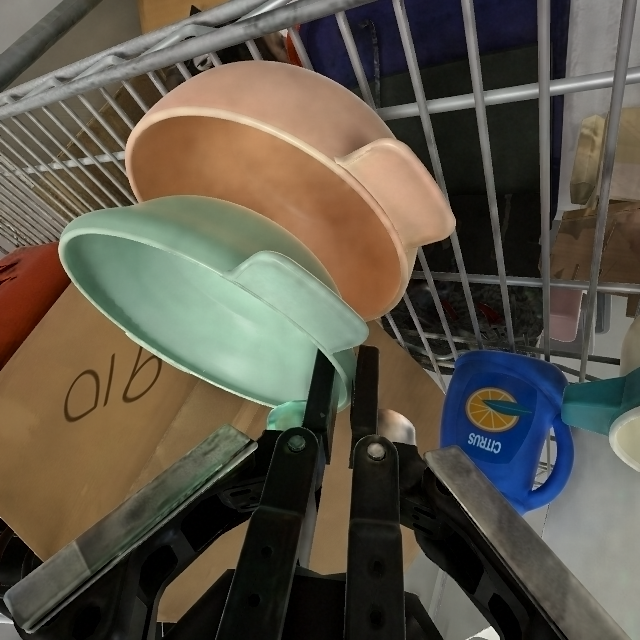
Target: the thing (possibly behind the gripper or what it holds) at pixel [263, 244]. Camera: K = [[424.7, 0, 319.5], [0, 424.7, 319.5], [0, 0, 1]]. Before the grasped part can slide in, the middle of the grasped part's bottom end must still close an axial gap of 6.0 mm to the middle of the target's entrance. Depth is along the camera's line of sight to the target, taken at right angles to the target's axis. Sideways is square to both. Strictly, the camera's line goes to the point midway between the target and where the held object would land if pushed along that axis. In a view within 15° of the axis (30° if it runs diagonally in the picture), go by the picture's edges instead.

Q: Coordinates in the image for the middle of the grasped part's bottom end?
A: (251,268)
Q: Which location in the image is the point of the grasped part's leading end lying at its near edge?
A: (279,220)
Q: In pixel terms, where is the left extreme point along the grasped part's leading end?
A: (166,216)
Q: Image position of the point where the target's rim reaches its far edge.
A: (236,291)
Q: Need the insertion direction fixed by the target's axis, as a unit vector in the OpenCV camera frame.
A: [0.38, -0.83, 0.41]
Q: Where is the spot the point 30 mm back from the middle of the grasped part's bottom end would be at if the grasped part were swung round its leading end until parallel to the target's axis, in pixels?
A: (218,327)
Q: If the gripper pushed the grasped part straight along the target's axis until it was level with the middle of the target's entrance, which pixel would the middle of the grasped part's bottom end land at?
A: (257,257)
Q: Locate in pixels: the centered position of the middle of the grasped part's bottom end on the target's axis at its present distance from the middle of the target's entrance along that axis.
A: (257,256)
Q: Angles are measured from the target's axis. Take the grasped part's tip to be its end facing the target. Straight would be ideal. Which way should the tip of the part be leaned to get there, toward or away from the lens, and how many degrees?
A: Toward the lens, 2.1°
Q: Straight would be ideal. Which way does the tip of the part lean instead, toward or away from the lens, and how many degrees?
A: Away from the lens, 2.1°
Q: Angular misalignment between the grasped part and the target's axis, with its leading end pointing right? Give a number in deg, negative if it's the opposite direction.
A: +1.5
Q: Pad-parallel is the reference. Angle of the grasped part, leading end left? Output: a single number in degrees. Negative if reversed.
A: -16.1
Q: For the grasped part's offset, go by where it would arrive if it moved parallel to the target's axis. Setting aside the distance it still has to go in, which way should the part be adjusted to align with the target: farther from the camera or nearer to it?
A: Nearer
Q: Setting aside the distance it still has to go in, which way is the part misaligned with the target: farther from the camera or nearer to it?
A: Farther
